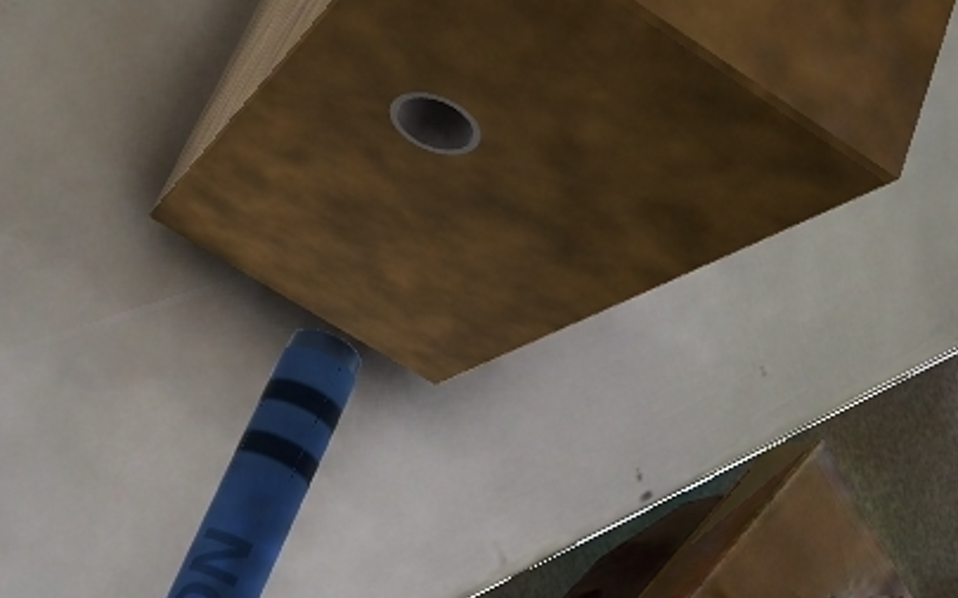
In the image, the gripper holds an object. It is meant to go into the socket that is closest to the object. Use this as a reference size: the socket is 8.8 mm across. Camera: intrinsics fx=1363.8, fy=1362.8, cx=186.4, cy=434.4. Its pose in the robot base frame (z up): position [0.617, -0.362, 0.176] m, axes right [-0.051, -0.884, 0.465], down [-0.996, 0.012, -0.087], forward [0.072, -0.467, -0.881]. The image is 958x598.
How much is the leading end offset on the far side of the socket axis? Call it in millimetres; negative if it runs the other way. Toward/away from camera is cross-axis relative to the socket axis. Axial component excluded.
-5.2
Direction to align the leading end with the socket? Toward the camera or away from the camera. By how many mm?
away, 5.2 mm
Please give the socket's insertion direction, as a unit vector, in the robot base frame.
[0.86, -0.51, 0.00]
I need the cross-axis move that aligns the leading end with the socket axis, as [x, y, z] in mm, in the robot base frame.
[-1.5, -2.5, -4.4]
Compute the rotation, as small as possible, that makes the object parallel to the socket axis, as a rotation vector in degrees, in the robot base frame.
[0, 0, 0]
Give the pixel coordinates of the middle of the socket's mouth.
(434, 124)
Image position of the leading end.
(328, 346)
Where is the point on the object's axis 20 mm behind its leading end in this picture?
(247, 523)
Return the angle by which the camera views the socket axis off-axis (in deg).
57 degrees
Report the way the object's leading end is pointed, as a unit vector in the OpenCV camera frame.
[0.42, -0.86, 0.30]
